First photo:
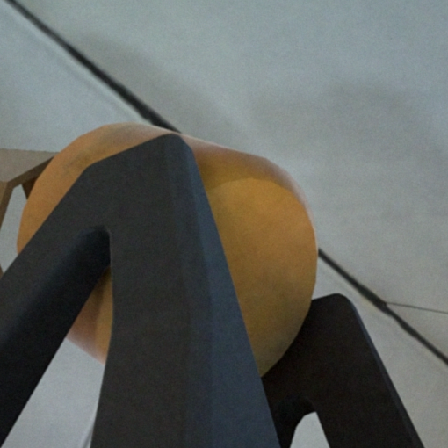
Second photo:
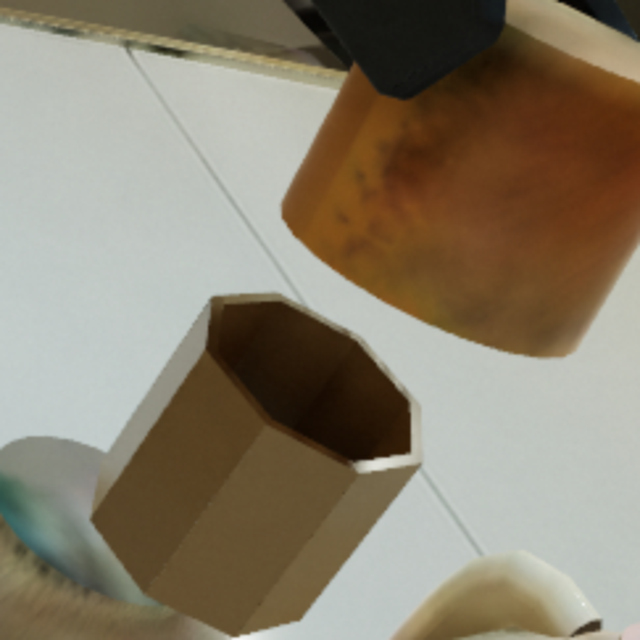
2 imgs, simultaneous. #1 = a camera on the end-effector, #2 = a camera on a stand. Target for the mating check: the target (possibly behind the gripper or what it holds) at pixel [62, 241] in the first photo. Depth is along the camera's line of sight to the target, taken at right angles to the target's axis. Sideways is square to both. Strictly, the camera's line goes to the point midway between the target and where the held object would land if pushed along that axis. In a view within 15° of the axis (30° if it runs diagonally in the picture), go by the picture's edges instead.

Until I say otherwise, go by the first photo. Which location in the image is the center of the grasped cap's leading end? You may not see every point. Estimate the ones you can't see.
(118, 235)

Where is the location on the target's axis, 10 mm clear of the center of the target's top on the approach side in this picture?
(100, 248)

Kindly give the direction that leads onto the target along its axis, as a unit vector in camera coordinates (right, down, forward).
[-0.68, -0.12, 0.73]

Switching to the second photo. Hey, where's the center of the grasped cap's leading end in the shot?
(429, 271)

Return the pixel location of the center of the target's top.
(316, 378)

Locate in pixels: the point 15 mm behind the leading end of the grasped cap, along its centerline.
(493, 144)

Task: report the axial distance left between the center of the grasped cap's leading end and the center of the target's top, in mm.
16.9

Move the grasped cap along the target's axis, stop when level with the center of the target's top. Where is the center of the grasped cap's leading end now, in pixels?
(344, 387)

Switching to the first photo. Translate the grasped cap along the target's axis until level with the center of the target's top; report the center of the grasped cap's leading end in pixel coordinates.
(50, 225)

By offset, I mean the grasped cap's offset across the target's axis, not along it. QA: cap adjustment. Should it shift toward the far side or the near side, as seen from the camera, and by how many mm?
Far side, 2.8 mm

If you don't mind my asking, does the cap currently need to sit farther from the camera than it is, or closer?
farther

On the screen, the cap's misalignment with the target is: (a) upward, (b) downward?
(a) upward

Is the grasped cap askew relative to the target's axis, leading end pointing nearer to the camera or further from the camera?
Further

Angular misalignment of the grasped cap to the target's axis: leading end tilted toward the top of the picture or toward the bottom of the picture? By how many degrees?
11 degrees up

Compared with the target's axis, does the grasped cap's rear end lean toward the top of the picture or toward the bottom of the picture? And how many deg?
11 degrees down
